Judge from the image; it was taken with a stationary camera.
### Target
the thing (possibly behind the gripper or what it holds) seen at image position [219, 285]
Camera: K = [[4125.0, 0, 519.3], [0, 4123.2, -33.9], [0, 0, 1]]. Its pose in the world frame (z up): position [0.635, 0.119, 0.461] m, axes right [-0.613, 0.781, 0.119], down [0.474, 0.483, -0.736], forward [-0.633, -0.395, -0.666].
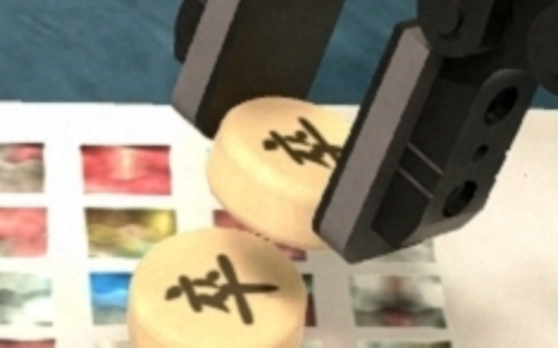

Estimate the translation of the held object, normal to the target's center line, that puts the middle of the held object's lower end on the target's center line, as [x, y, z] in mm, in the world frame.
[7.5, -4.7, 0.0]

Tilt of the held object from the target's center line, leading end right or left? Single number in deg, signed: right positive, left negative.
-14

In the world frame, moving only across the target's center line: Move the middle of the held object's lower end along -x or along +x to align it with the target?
+x

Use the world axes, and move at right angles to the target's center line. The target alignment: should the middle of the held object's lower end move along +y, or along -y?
-y

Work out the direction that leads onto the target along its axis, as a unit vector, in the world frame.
[0.00, 0.00, -1.00]

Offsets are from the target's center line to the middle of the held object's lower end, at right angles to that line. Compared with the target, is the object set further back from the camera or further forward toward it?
Further back

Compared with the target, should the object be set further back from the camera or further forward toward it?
Further forward

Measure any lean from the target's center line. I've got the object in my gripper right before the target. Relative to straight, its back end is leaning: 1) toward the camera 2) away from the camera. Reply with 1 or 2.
2

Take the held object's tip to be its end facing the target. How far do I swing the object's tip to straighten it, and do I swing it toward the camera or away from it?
14°, away from the camera

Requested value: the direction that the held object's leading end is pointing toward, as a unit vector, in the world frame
[0.33, -0.06, -0.94]
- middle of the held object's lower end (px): (286, 201)
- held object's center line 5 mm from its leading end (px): (298, 173)
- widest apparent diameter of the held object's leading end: 179 px
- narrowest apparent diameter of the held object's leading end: 91 px
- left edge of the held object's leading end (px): (202, 173)
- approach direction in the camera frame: [-0.12, 0.74, 0.67]
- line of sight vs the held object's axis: 59°
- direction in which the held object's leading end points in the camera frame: [-0.36, 0.82, 0.44]
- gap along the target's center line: 15 mm
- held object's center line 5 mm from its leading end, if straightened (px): (289, 176)
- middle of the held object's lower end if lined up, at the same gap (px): (226, 211)
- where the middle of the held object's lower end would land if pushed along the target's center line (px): (278, 275)
